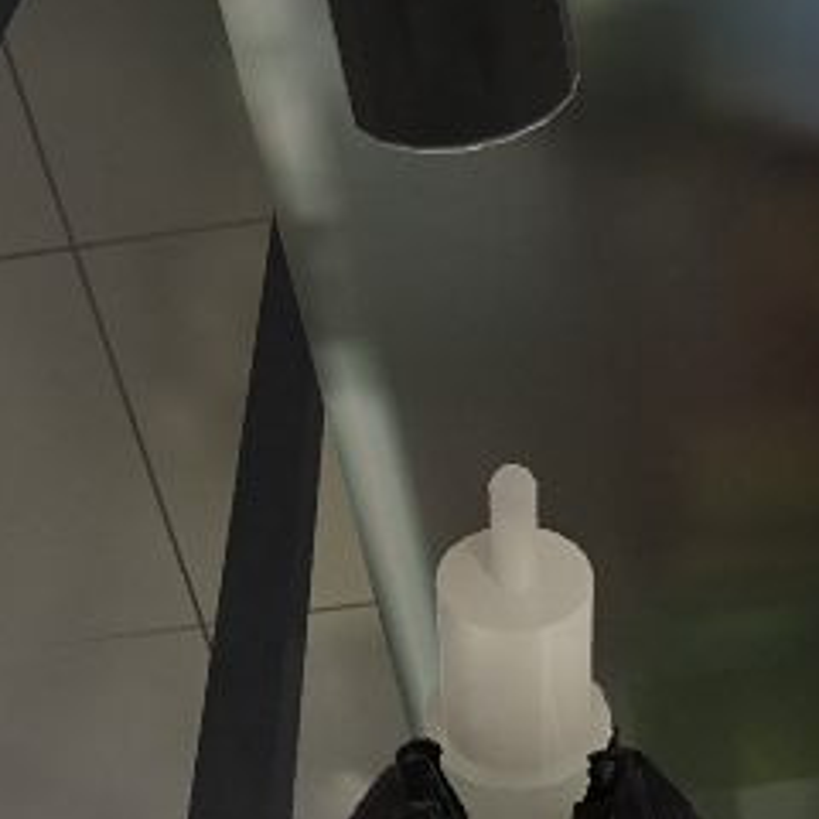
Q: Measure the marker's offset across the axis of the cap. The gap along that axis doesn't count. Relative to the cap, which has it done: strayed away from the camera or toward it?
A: toward

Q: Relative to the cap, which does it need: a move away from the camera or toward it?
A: away

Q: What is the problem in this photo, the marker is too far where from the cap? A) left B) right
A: A

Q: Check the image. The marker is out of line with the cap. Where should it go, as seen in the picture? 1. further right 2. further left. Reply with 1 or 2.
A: 1

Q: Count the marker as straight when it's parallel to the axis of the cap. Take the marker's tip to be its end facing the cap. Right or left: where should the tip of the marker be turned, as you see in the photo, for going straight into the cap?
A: left

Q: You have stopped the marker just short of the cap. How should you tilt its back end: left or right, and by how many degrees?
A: Right, 7.7°

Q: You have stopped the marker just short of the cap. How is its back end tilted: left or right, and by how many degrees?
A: Left, 7.7°
